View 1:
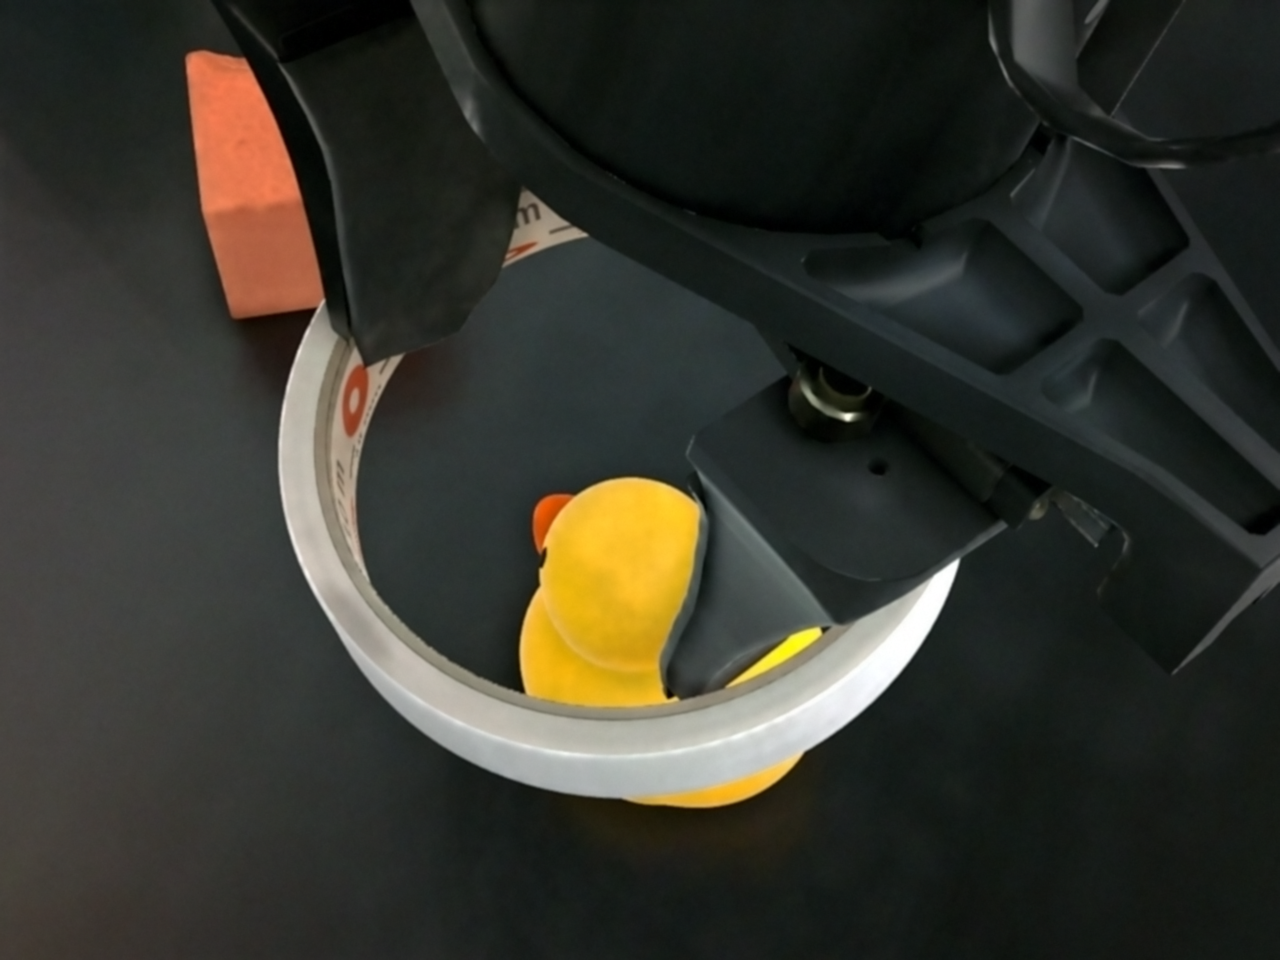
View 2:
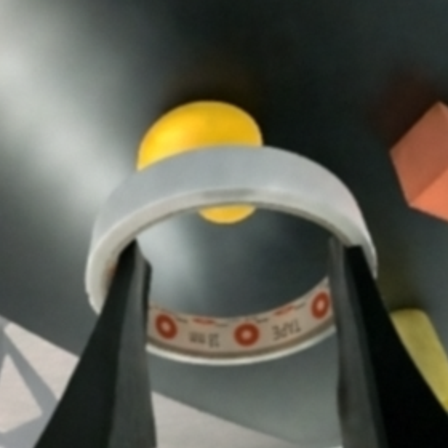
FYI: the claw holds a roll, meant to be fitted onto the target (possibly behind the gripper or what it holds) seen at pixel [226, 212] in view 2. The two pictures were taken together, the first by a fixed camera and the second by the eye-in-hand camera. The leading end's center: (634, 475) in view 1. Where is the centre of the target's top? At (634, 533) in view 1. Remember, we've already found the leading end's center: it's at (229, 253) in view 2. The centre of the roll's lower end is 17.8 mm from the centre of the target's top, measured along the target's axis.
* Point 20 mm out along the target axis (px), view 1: (635, 464)
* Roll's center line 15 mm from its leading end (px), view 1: (625, 426)
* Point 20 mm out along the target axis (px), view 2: (231, 260)
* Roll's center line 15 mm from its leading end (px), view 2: (233, 290)
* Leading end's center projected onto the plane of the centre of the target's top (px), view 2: (226, 211)
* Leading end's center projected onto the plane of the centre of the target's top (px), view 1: (633, 536)
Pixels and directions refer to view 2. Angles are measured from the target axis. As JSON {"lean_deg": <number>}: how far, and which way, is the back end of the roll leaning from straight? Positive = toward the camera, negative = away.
{"lean_deg": 7}
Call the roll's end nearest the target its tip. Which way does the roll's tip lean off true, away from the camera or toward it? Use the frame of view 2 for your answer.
Away
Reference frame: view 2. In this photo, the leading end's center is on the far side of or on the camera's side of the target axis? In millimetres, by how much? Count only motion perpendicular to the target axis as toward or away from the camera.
Camera's side, 0.4 mm
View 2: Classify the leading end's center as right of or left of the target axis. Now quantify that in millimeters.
Left, 0.2 mm
